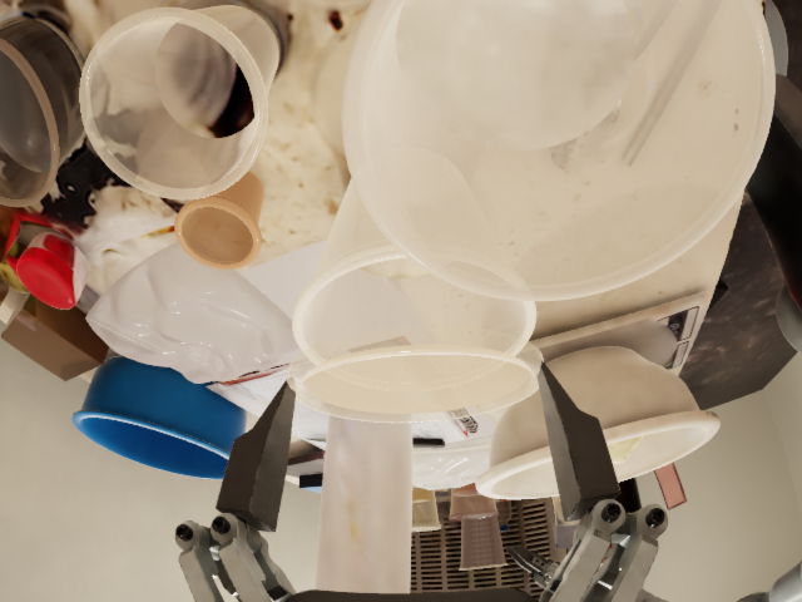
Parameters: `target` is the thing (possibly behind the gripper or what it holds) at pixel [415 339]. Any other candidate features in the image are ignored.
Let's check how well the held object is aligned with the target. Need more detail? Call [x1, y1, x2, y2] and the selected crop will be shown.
[100, 100, 560, 560]
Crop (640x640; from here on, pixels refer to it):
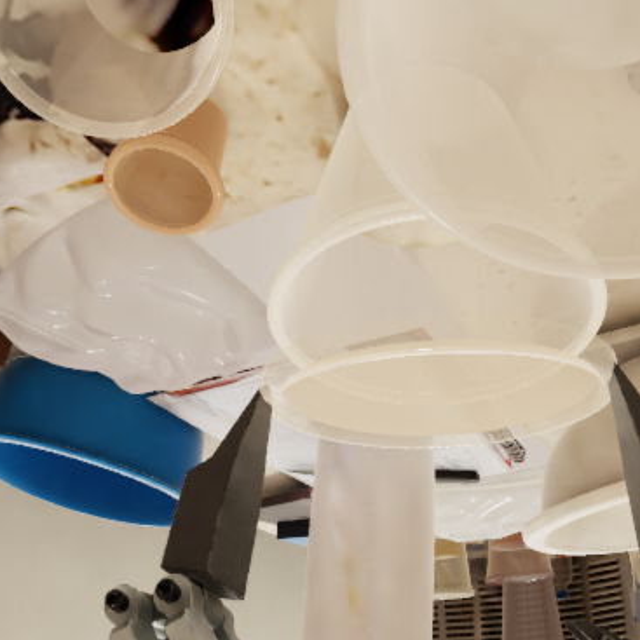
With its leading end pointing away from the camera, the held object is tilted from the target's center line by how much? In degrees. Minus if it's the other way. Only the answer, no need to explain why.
-9
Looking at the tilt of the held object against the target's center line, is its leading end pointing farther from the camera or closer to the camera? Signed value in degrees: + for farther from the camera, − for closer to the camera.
-9
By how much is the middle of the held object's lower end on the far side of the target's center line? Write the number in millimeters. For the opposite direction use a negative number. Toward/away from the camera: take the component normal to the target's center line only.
+1.0
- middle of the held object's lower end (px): [440, 389]
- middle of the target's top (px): [438, 332]
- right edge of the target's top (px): [604, 322]
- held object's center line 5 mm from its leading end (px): [440, 405]
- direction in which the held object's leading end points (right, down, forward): [-0.03, -0.87, 0.49]
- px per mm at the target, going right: 3.1
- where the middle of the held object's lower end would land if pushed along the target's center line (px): [437, 334]
